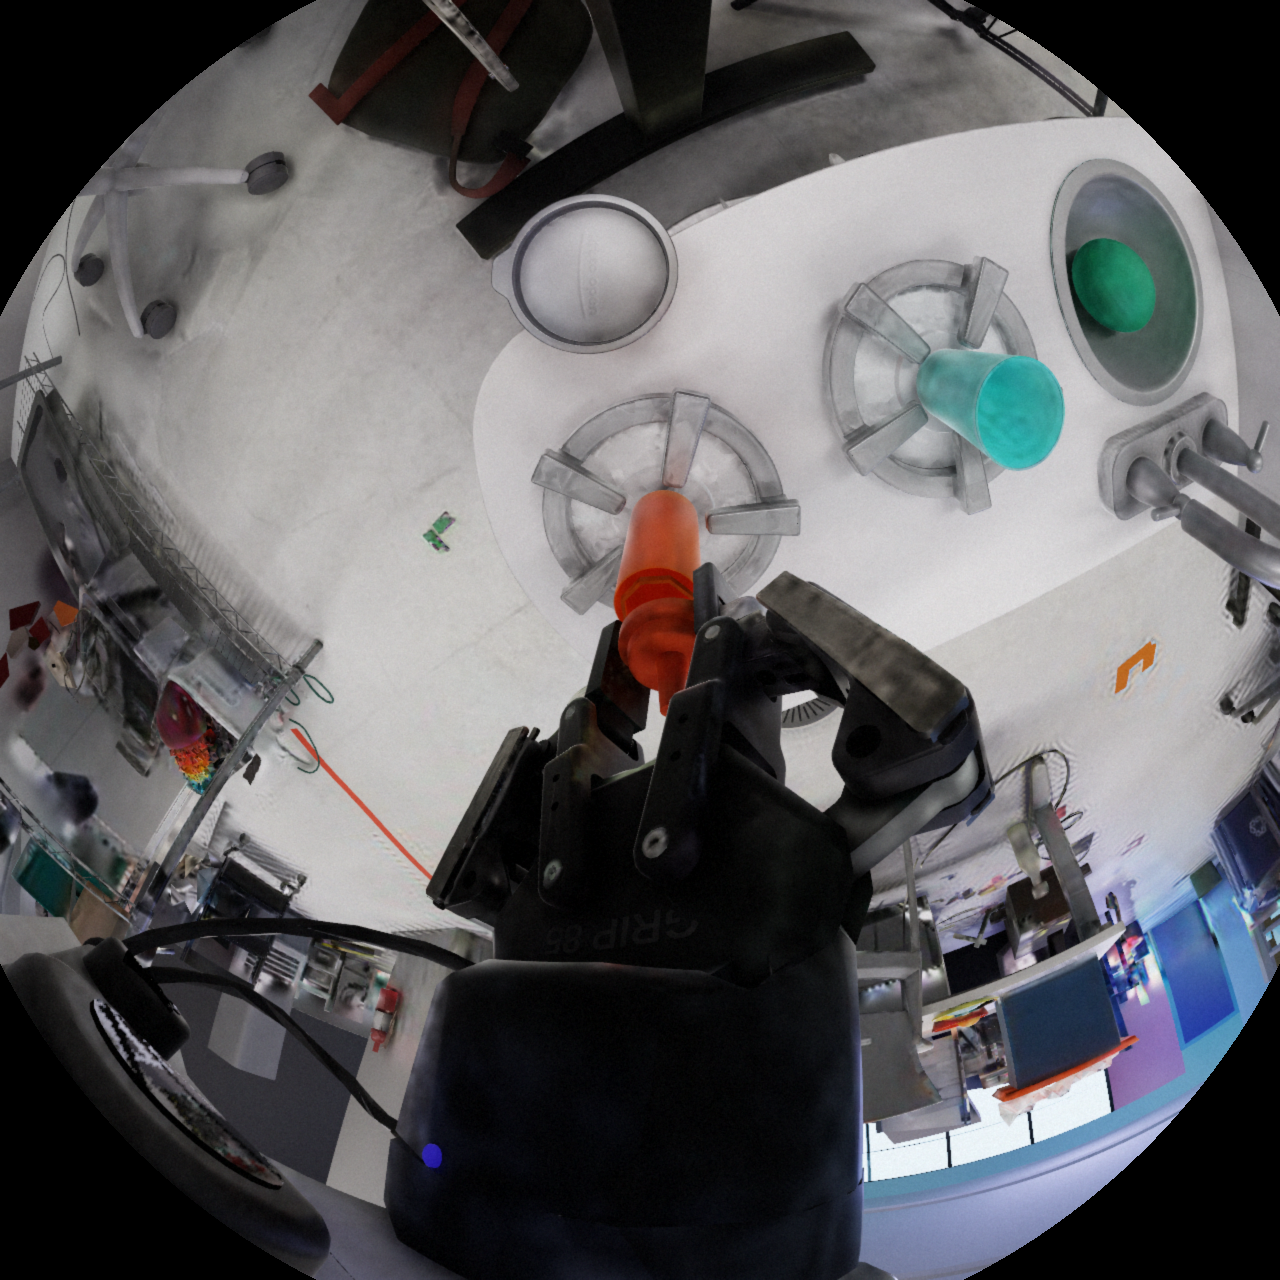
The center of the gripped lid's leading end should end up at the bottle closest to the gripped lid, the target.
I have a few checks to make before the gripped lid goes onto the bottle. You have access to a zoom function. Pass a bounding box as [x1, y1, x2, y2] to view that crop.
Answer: [560, 490, 830, 760]
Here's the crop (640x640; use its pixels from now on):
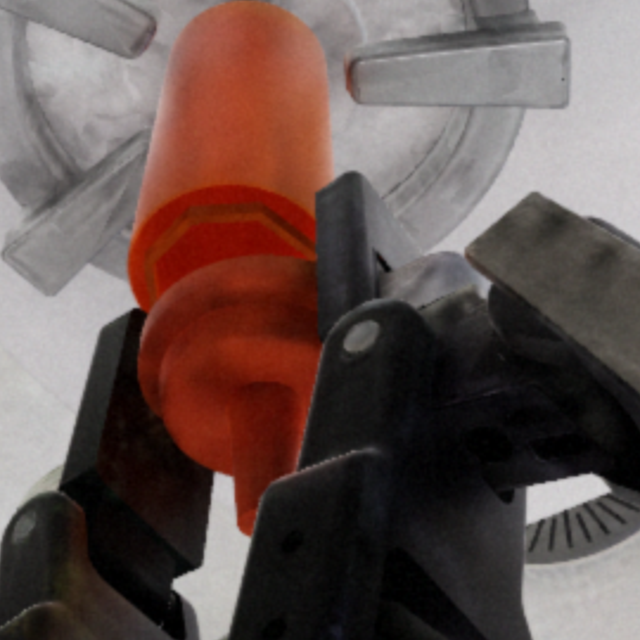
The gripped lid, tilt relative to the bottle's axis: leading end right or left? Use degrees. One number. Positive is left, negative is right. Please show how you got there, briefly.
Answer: Leading end at (266, 352)
20 mm back along its center line: (265, 455)
If it were straight, that would be at (264, 448)
The difference has a component of 0.7 px right
At about 7.91 px/mm, that's 0.7 / 7.91 = 0.1 mm
Its tail end leans asin(0.1 / 20) = 0° that way
So: 0
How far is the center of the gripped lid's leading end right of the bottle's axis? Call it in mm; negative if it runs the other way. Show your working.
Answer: Leading end at (266, 352), bottle at (232, 288)
Gap along the axis ≈ 27.0 mm
Pushed straight on, it lands at (268, 250)
Its miss has a component of 34.3 px right
Scale that way ≈ 6.25 px/mm
Offset = 34.3 / 6.25 = 5.5 mm
So: 5.5
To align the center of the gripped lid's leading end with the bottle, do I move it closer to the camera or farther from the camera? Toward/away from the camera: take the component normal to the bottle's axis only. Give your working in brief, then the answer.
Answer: Leading end at (266, 352), bottle at (232, 288)
Gap along the axis ≈ 27.0 mm
Pushed straight on, it lands at (268, 250)
Its miss has a component of 39.3 px closer to the camera
Scale that way ≈ 5.25 px/mm
Offset = 39.3 / 5.25 = 7.5 mm
So: Farther
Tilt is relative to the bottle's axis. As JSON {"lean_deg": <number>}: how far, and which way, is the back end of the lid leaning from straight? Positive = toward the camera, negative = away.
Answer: {"lean_deg": -4}
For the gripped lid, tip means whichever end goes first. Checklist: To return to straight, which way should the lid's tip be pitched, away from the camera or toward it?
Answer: The tip should be pitched 4° away from the camera.
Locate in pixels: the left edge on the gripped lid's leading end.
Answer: (140, 348)
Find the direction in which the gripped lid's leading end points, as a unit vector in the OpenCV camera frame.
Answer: [0.06, -0.65, 0.76]
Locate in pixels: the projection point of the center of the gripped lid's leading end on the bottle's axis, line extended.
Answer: (226, 393)
